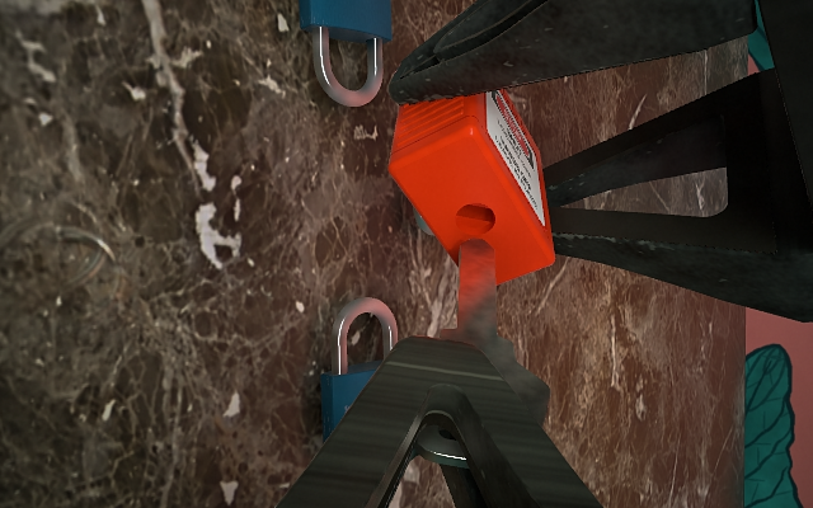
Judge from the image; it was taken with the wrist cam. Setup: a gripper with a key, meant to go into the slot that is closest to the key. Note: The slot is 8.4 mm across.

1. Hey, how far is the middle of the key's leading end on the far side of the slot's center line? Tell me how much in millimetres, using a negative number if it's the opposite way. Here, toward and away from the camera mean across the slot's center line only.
5

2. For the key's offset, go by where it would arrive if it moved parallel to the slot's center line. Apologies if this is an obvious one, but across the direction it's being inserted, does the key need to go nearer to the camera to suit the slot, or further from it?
nearer

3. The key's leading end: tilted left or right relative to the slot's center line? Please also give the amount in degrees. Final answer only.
1° right

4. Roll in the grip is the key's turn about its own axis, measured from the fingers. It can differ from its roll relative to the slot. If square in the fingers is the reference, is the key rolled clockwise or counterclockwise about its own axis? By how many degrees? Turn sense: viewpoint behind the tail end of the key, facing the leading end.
2° counterclockwise

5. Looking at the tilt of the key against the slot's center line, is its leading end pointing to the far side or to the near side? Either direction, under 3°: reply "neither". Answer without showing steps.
far side

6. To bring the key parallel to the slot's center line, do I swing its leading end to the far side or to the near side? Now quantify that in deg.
5° to the near side

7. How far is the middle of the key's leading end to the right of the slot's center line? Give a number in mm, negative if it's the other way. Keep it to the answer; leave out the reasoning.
0

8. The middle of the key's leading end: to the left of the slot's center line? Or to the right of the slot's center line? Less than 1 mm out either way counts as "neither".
neither

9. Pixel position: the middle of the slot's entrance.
(475, 219)

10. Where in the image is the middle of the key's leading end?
(477, 242)

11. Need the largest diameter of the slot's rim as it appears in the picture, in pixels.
41

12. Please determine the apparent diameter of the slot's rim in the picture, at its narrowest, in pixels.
32

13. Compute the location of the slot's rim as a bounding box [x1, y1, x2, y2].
[455, 203, 495, 235]

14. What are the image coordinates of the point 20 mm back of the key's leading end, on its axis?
(476, 303)

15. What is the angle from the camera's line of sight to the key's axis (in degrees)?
35

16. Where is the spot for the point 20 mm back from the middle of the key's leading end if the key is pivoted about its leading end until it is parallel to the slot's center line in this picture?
(477, 310)

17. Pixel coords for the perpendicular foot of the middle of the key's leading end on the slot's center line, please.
(475, 224)

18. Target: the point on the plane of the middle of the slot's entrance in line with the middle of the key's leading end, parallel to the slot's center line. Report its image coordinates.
(477, 237)

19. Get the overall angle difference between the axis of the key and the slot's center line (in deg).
5
